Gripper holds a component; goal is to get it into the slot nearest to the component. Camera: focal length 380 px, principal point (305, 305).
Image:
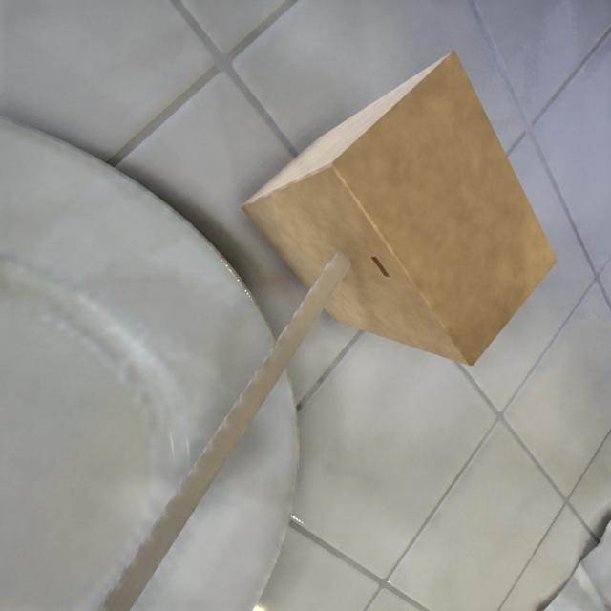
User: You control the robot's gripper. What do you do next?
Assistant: Tilt the component's back end 10.5° left and 5.6° away from the camera, pivoting on its leading end. Move the component 8.0 mm right and 3.4 mm toward the camera. Then slide it straight in.
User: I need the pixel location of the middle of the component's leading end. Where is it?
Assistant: (344, 256)
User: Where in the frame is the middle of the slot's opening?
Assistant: (380, 266)
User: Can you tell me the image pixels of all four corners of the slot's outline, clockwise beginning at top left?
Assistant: (370, 256), (375, 256), (390, 277), (384, 276)
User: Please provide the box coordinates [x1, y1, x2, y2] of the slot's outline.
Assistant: [370, 256, 390, 277]
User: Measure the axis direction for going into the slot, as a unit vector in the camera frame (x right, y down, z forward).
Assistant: [0.69, -0.70, 0.21]
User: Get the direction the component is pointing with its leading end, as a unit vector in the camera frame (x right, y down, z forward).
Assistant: [0.53, -0.79, 0.31]
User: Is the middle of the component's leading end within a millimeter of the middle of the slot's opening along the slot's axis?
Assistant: No
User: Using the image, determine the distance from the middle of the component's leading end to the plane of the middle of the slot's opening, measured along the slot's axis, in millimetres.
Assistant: 3.2 mm
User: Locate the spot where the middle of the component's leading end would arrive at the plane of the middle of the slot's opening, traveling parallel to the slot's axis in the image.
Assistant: (352, 248)
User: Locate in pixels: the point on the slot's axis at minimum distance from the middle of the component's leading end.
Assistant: (371, 275)
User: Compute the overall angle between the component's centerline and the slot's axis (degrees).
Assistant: 11.9°
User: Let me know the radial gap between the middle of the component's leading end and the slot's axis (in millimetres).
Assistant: 8.6 mm
